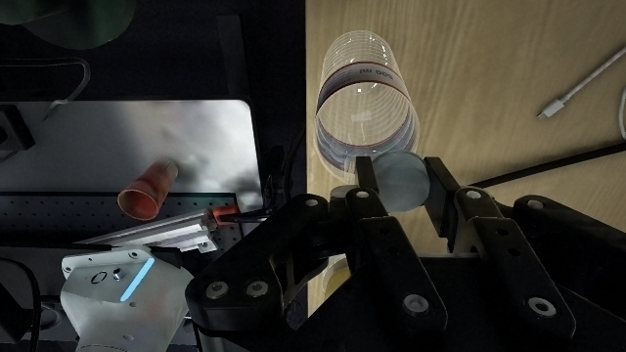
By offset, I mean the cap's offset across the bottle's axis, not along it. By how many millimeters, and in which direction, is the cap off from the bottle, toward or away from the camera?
2.7 mm toward the camera
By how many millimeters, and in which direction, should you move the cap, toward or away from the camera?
2.7 mm away from the camera
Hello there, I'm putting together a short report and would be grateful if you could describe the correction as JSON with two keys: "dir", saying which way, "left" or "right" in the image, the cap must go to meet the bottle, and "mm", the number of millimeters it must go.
{"dir": "left", "mm": 12.8}
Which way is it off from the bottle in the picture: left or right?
Right
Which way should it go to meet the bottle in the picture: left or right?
Left
